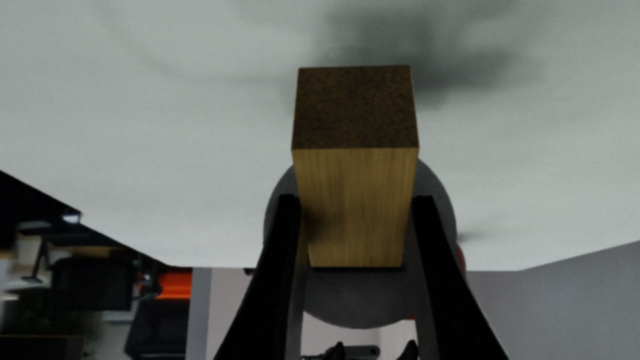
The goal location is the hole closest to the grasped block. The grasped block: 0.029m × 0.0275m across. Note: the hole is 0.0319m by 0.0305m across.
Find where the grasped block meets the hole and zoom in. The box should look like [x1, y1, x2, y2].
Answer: [160, 60, 460, 360]
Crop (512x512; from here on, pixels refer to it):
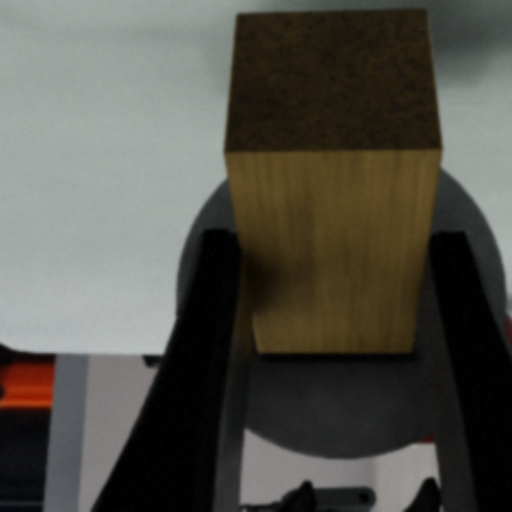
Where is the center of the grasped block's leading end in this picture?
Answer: (333, 289)
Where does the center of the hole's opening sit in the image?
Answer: (339, 287)
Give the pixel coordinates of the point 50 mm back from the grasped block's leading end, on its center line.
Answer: (331, 116)
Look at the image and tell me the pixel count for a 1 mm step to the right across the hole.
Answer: 4.9
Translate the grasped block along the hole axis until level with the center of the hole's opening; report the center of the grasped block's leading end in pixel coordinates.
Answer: (333, 296)
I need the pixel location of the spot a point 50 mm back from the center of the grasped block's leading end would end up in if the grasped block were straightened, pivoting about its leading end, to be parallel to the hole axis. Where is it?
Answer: (332, 223)
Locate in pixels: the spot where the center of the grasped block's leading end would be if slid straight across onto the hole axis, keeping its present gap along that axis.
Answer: (339, 279)
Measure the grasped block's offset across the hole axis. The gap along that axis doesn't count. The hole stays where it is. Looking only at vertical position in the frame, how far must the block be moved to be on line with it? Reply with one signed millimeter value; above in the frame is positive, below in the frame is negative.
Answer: +1.8 mm
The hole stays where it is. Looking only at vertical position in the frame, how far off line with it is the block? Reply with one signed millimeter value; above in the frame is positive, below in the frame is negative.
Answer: -1.8 mm
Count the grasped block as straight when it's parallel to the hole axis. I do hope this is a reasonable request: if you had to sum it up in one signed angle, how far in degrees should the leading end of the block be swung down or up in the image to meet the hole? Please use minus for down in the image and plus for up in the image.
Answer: +20°
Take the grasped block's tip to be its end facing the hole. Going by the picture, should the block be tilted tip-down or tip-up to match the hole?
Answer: tip-up
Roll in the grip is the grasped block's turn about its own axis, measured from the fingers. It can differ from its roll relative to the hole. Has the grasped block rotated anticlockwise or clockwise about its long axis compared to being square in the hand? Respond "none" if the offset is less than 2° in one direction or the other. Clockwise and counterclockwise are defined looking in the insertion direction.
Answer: none
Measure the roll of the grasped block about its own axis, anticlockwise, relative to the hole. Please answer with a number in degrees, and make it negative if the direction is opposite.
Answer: 0
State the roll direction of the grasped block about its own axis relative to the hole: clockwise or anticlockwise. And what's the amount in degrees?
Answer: 0°
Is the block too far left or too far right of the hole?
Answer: left
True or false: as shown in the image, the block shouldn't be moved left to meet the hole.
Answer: True
